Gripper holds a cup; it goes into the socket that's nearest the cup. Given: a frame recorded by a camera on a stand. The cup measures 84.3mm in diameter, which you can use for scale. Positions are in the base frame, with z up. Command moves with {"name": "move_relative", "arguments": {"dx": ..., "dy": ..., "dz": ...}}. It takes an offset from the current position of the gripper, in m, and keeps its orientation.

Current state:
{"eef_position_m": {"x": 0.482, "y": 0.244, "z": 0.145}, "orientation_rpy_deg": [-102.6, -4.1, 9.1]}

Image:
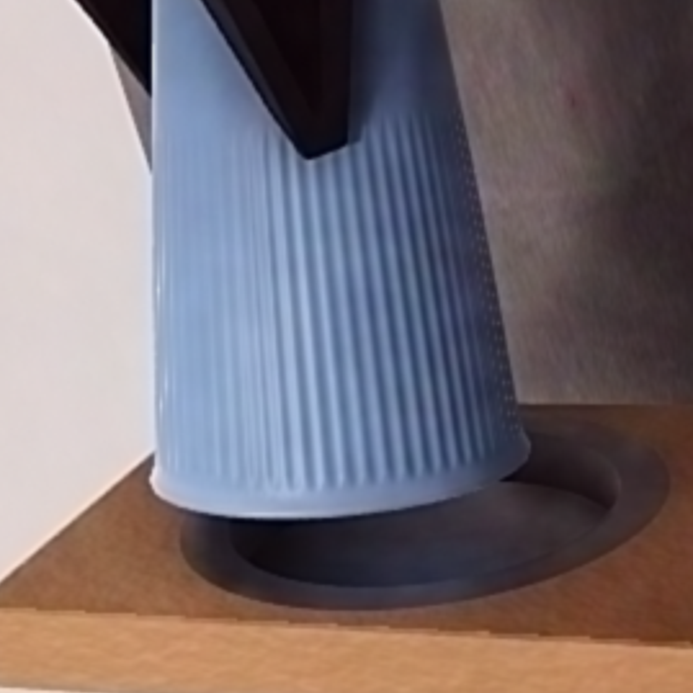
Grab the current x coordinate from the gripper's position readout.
0.482
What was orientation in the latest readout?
[-102.6, -4.1, 9.1]
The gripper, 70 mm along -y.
{"name": "move_relative", "arguments": {"dx": 0.000, "dy": -0.070, "dz": 0.000}}
